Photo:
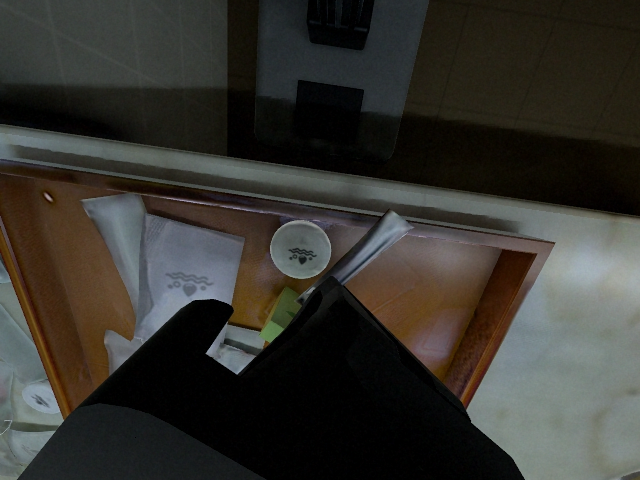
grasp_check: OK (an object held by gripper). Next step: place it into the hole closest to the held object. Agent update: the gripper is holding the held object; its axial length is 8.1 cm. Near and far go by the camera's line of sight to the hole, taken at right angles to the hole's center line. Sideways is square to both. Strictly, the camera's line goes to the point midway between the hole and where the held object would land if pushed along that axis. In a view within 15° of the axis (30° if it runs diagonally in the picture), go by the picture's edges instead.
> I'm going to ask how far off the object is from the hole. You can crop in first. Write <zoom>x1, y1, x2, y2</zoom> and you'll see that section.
<zoom>240, 210, 390, 360</zoom>
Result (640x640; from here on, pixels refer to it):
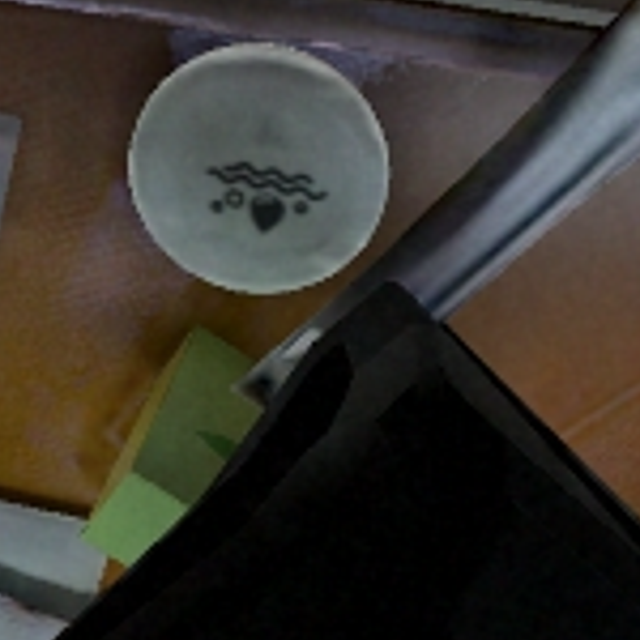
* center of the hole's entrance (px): (242, 457)
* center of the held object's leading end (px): (273, 420)
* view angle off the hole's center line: 54°
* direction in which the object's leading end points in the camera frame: [-0.65, 0.68, 0.34]
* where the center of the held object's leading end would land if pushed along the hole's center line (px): (229, 474)
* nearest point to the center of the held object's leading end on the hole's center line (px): (284, 404)
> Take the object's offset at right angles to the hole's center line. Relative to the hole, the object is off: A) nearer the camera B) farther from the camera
A
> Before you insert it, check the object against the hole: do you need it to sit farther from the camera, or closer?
Farther
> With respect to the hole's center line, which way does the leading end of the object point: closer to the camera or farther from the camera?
farther
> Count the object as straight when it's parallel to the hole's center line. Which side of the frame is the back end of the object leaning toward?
Right
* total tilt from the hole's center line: 8°
